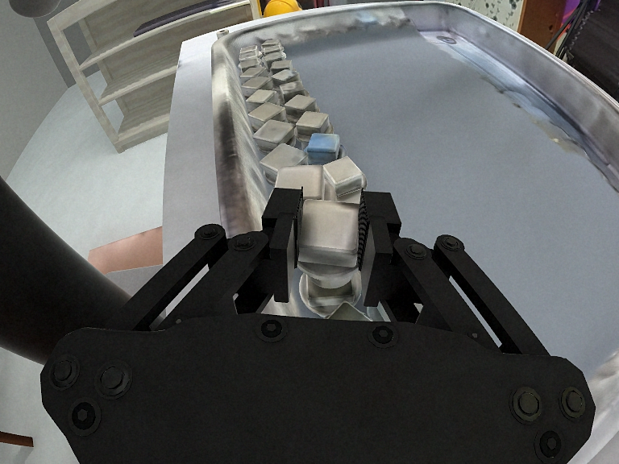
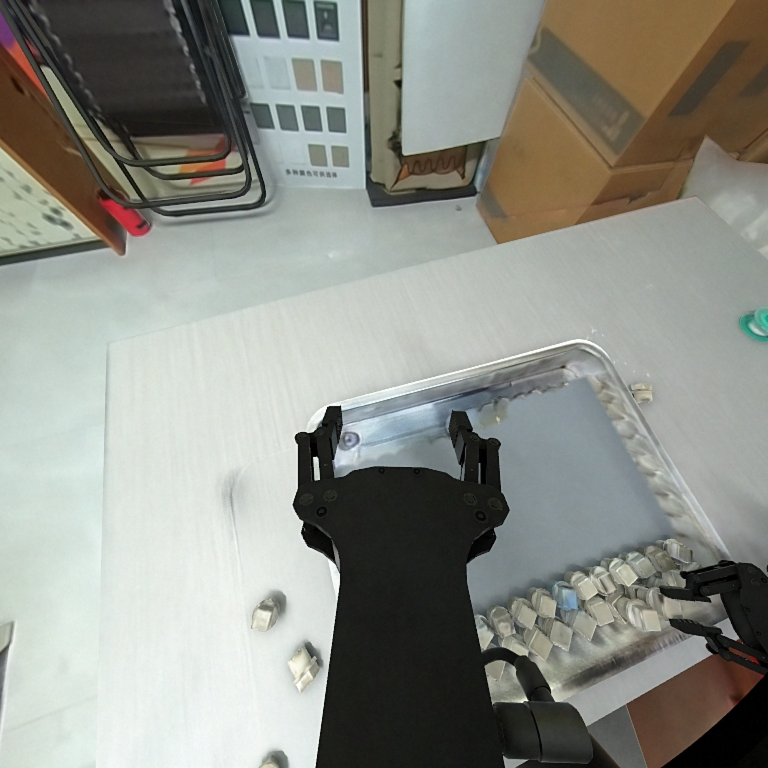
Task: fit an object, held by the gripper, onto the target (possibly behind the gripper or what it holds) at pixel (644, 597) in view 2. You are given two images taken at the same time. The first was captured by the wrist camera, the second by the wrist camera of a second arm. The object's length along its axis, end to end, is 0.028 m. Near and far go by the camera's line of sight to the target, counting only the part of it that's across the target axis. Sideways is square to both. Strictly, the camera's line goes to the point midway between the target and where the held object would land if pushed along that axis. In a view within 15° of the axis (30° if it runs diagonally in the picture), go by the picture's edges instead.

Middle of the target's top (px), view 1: [329, 275]
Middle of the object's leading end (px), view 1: [330, 266]
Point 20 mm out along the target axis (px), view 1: [326, 249]
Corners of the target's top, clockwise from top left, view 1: [305, 257], [349, 253], [354, 295], [307, 299]
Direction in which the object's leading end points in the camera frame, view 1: [0.07, 0.57, 0.82]
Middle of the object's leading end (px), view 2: [645, 597]
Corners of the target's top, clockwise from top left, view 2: [633, 587], [649, 586], [655, 606], [640, 608]
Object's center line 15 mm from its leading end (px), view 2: [658, 602]
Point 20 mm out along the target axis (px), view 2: [662, 604]
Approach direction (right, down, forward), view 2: [-0.03, 0.37, 0.93]
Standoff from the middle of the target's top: 4 mm
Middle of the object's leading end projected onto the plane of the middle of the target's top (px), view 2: [642, 596]
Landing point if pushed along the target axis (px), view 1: [331, 270]
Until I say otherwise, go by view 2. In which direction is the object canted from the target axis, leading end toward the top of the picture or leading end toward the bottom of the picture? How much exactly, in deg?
1.4° down
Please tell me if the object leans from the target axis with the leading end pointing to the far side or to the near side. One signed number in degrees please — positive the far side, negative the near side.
+0.8
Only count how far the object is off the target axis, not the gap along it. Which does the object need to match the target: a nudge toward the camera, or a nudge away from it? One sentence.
It needs a nudge away from the camera.
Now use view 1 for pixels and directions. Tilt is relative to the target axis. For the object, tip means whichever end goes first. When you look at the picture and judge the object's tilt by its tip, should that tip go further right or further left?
The tip should go further right.
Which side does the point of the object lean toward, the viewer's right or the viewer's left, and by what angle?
The viewer's left, 1.6°
